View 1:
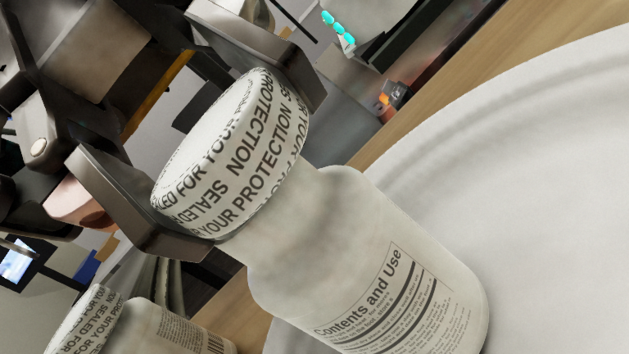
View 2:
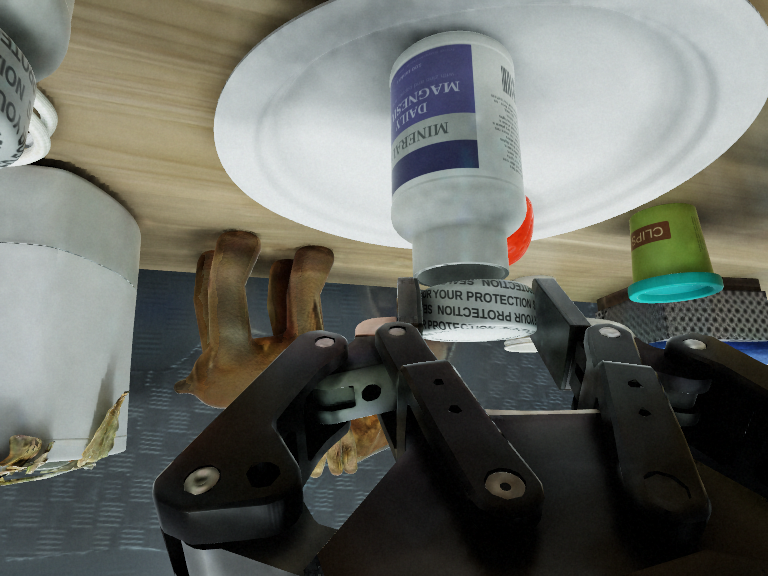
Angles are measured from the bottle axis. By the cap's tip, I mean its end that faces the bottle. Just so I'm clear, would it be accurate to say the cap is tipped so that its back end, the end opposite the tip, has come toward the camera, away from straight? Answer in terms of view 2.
No
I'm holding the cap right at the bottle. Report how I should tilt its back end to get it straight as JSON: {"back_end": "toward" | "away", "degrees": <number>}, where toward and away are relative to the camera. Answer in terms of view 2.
{"back_end": "toward", "degrees": 2}
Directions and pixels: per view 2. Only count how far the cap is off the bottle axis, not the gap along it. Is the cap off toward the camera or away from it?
away
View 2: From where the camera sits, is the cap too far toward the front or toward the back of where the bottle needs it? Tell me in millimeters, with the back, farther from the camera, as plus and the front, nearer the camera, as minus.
+7 mm
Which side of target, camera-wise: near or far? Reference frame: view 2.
Far.
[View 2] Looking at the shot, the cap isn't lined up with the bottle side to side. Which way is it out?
Right
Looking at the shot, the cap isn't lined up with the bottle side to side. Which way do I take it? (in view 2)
Left
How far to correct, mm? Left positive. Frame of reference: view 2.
4 mm
